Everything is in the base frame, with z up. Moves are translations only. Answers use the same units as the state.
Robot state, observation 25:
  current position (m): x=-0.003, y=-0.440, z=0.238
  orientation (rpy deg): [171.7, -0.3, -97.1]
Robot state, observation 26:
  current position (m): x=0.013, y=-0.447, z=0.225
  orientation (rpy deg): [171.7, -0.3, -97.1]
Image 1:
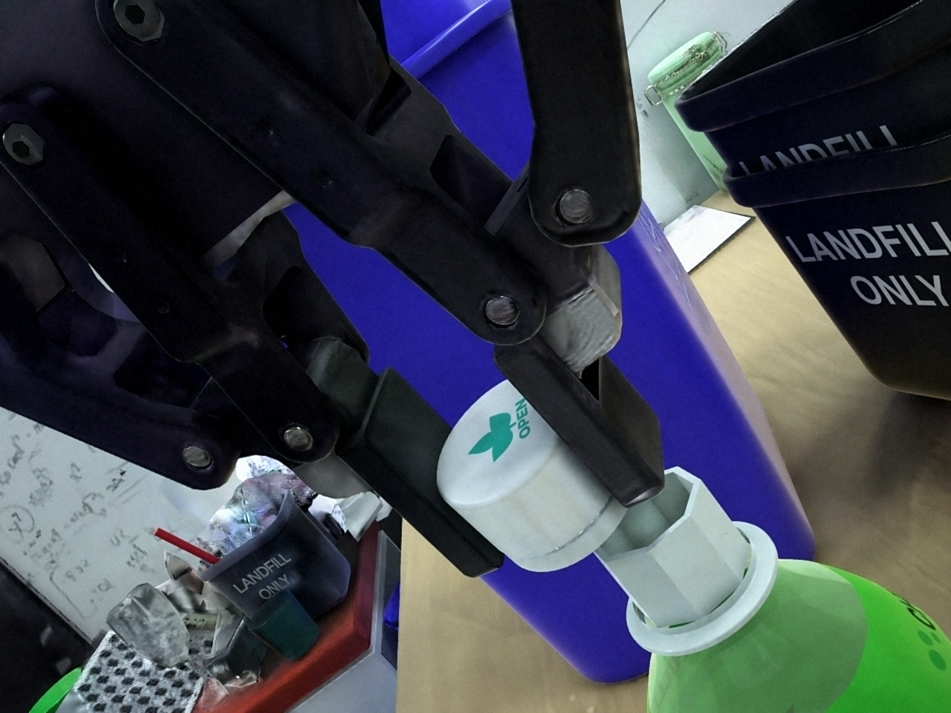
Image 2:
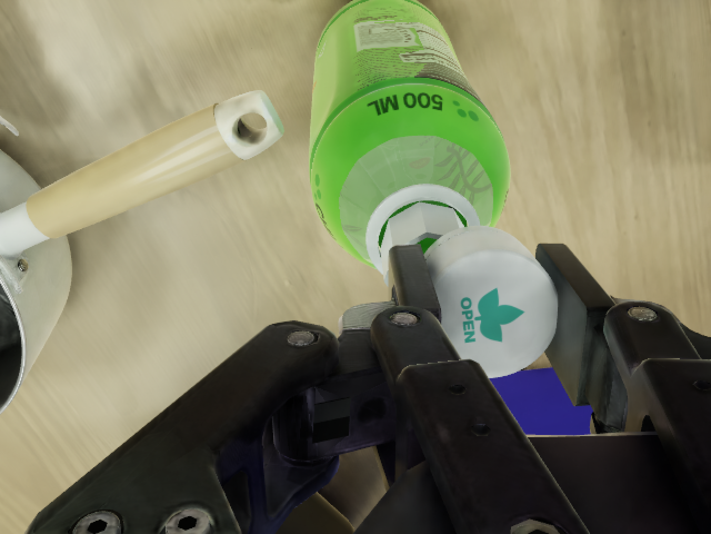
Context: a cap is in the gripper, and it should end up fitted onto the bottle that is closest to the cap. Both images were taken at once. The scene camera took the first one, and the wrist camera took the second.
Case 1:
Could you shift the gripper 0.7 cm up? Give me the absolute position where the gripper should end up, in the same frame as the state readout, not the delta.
x=0.013, y=-0.447, z=0.232
